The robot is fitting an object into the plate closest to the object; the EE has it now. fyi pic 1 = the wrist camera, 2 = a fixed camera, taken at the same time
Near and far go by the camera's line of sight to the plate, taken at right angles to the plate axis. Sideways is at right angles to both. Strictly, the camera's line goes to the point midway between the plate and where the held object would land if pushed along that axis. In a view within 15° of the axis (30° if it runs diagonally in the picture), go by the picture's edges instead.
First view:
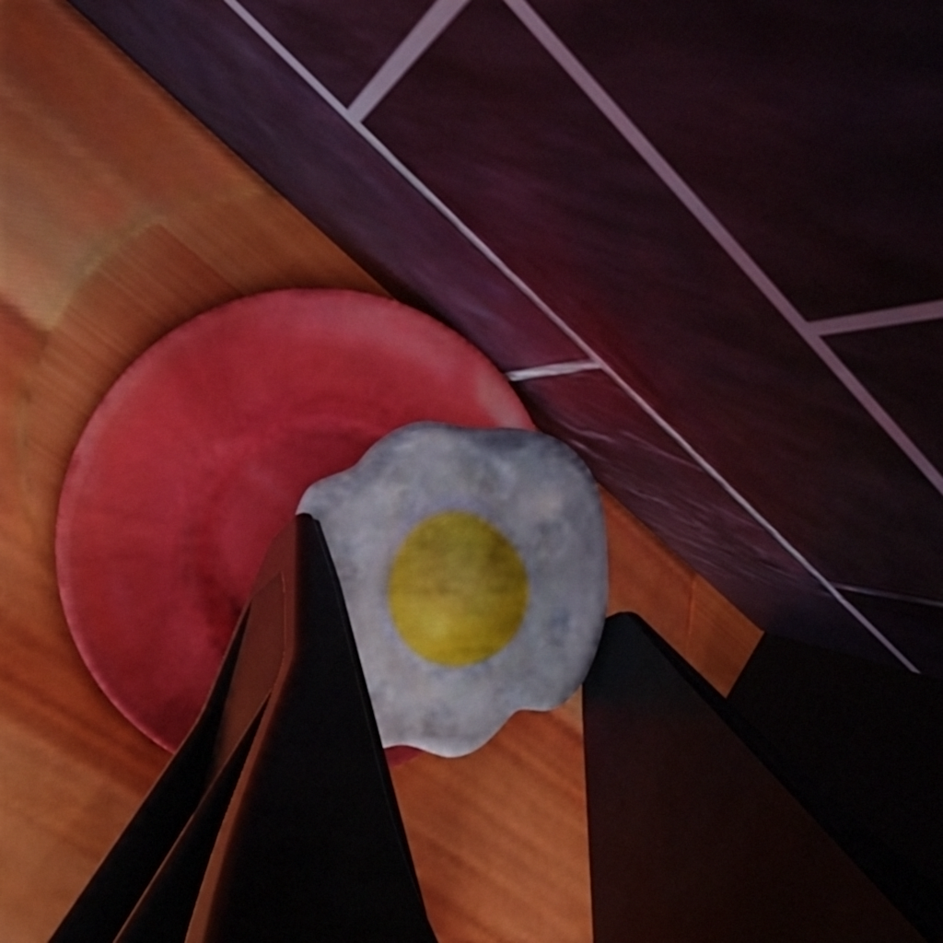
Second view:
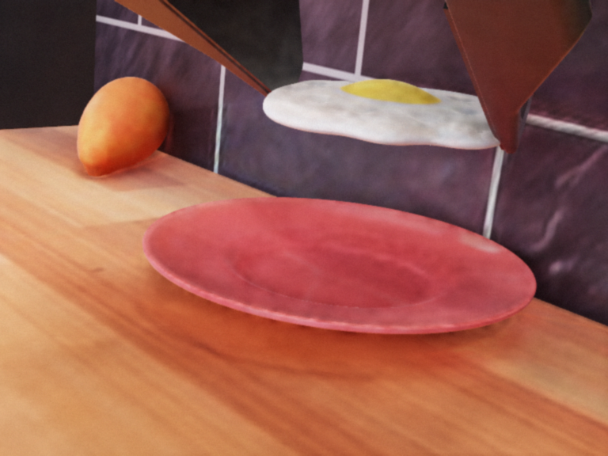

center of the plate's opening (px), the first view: [340, 542]
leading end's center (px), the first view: [445, 584]
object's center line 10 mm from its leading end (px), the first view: [471, 595]
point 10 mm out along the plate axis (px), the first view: [355, 548]
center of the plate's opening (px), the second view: [341, 252]
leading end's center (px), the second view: [388, 123]
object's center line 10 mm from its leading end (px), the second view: [393, 80]
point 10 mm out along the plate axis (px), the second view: [346, 214]
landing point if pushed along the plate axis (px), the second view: [370, 261]
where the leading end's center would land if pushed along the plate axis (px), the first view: [378, 558]
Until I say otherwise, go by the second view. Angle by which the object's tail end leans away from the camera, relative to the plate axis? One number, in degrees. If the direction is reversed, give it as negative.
-1
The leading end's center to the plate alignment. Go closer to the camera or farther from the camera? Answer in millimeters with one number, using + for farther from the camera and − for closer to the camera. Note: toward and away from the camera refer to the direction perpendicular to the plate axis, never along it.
4.1
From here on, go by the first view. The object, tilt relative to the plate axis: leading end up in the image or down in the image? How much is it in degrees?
1 deg up
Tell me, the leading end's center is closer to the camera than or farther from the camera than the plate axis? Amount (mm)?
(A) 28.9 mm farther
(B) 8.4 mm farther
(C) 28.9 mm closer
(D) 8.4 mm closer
B
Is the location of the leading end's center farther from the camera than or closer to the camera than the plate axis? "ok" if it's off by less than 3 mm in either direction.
farther
